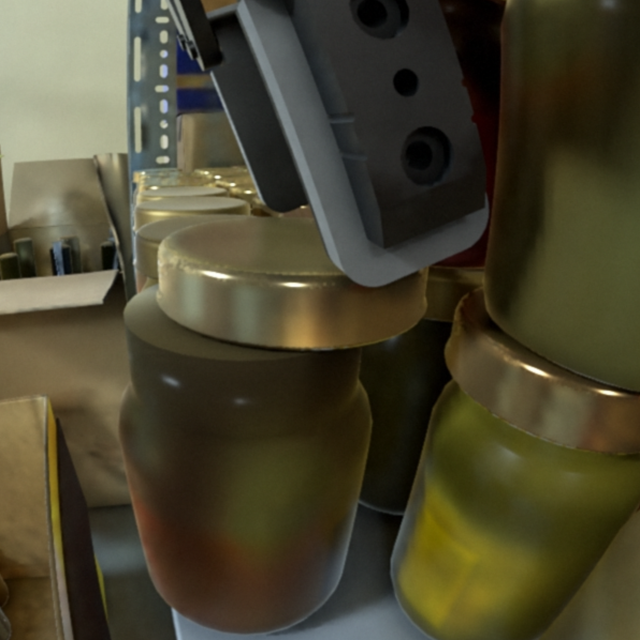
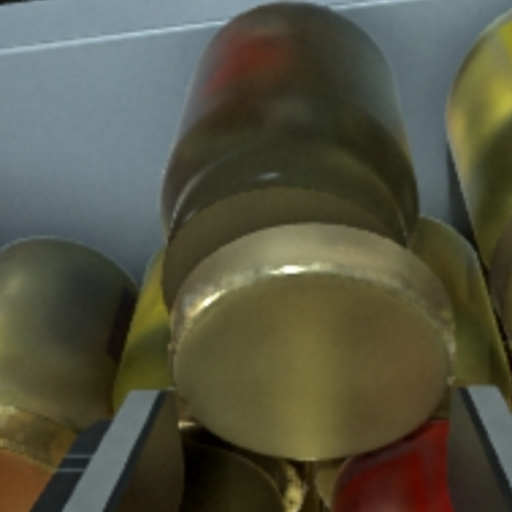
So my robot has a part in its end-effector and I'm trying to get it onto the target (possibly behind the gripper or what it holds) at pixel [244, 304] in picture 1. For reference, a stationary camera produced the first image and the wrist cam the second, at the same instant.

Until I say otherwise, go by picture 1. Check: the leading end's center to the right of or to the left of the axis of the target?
Right
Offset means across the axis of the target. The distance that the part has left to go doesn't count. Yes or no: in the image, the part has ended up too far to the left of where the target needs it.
No
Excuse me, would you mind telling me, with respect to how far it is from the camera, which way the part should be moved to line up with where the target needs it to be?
Nearer the camera
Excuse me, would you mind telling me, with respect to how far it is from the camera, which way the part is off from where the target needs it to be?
Too far from the camera
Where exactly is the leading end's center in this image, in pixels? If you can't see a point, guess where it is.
(291, 292)
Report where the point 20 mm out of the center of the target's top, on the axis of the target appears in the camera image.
(244, 192)
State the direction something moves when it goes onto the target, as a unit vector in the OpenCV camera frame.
[-0.01, 0.94, 0.35]
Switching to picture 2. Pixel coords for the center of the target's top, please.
(287, 296)
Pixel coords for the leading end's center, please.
(312, 337)
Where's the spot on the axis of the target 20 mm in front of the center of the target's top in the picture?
(283, 383)
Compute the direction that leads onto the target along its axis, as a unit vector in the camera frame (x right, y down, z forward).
[0.00, -0.72, 0.69]
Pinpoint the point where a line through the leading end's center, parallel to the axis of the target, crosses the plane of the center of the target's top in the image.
(312, 335)
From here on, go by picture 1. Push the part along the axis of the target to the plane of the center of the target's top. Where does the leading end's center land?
(291, 294)
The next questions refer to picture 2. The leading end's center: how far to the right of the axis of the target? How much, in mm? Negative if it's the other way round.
4.6
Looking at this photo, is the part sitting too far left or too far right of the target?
It's sitting too far right.
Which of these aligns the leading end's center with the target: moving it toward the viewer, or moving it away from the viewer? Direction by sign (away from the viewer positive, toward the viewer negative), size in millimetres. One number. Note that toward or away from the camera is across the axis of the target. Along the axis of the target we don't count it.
-9.5
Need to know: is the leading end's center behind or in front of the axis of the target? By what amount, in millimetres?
9.5 mm behind
